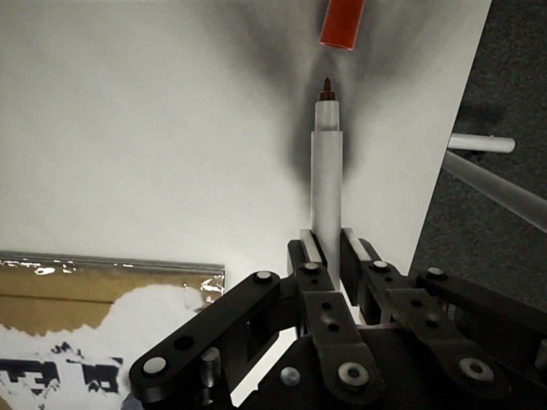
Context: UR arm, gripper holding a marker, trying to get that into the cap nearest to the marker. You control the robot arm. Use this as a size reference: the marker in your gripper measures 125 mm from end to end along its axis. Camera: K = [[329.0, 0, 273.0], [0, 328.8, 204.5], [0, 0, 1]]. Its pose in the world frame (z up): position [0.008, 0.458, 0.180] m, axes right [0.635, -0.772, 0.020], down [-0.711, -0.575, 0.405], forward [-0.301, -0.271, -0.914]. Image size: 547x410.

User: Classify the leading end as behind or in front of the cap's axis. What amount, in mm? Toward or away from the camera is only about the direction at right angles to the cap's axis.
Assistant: Unclear from this view: probably between 17.0 mm in front and 11.0 mm behind. A closer look or another angle would help.
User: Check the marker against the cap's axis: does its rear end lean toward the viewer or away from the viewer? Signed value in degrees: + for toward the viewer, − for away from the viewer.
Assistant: +16
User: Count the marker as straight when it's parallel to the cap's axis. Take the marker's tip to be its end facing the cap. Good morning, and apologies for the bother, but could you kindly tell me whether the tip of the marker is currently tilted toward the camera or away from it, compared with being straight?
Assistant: Away
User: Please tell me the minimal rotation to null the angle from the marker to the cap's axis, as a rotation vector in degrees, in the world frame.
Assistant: [8, -16, -11]
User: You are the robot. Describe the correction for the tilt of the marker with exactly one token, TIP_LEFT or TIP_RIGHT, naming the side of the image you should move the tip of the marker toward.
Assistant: TIP_RIGHT
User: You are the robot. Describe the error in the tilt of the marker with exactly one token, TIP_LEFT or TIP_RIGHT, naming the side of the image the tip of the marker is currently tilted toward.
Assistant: TIP_LEFT
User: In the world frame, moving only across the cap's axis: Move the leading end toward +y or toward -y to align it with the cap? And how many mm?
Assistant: -y, 0.9 mm
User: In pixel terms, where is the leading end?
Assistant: [327, 76]
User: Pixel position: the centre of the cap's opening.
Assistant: [335, 46]
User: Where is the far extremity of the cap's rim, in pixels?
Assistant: [335, 47]
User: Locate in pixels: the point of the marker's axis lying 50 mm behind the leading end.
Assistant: [326, 181]
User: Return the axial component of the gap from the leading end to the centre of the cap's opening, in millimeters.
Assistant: 13.5 mm
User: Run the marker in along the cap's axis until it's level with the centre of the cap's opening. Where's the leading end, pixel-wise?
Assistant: [334, 45]
